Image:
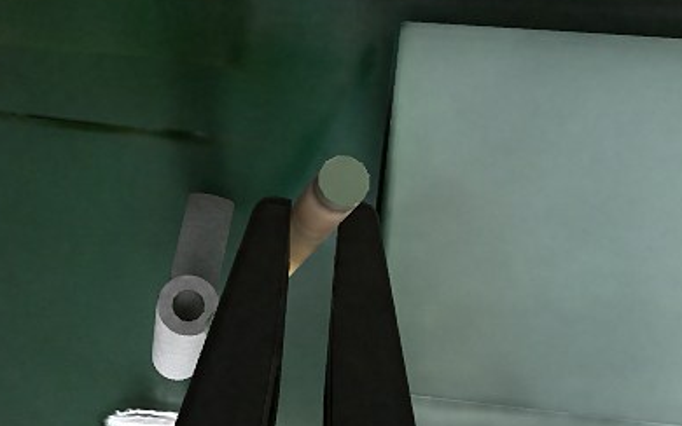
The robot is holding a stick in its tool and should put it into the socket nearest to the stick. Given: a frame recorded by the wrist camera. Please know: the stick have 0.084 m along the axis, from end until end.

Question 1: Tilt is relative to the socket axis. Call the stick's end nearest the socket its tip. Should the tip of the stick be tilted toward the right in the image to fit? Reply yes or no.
yes

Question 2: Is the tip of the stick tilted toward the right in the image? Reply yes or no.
no

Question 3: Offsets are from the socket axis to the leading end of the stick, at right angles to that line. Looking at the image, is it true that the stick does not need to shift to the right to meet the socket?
Yes

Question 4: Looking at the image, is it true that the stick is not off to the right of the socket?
No

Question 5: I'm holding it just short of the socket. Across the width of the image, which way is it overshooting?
To the right.

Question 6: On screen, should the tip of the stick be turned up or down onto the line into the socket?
down

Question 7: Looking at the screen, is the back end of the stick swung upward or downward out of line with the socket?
downward

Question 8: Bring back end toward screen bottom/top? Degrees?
Toward screen top, 2.0°

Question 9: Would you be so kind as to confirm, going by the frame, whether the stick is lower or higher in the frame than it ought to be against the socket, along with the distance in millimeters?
Lower, 6.5 mm
